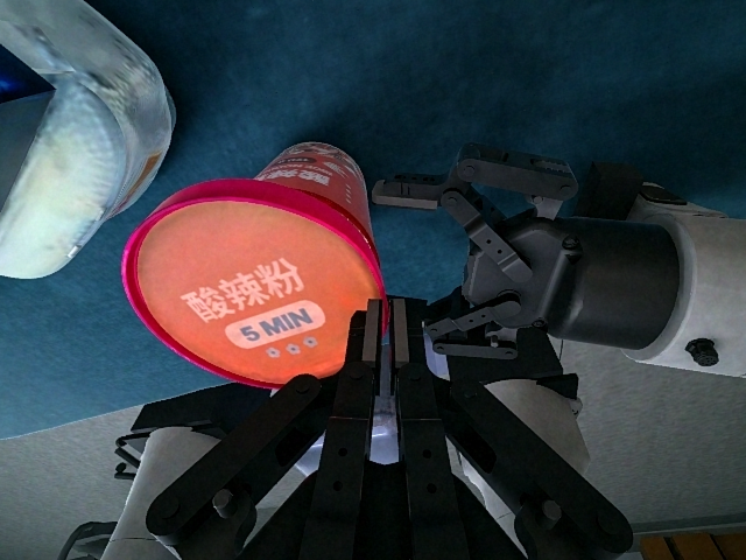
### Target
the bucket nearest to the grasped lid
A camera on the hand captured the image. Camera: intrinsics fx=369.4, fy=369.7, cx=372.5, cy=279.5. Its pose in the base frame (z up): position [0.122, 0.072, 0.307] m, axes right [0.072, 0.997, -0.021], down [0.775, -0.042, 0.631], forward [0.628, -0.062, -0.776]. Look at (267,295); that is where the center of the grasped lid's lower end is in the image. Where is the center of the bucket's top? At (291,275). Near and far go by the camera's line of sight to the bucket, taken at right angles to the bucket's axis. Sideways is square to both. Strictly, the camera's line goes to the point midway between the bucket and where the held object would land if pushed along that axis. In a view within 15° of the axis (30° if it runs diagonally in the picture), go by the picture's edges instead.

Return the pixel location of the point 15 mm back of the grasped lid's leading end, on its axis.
(259,316)
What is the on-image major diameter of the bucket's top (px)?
185 px
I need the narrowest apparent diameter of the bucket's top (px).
141 px
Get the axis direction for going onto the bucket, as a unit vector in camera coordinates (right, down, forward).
[0.02, -0.63, 0.78]
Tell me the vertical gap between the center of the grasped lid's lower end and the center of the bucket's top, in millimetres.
40 mm
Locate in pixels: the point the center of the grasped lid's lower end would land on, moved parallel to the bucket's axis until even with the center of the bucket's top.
(283,249)
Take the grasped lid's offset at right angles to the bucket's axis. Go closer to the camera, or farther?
Farther.
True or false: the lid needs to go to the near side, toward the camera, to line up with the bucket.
False
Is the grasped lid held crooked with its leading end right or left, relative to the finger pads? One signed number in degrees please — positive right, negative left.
-1
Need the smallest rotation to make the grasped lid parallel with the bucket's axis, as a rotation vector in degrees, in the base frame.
[0, 1, 0]
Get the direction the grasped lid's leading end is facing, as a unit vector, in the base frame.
[0.02, 0.00, -1.00]
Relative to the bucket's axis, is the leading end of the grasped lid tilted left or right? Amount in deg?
right, 1°
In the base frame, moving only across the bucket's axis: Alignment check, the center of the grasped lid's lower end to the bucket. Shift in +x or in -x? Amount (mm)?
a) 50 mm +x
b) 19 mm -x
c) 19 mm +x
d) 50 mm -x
c
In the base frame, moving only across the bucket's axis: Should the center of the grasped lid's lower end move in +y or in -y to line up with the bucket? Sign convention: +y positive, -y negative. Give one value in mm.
0
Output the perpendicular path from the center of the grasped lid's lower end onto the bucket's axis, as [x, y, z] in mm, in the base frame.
[19.1, 0.1, 0.0]
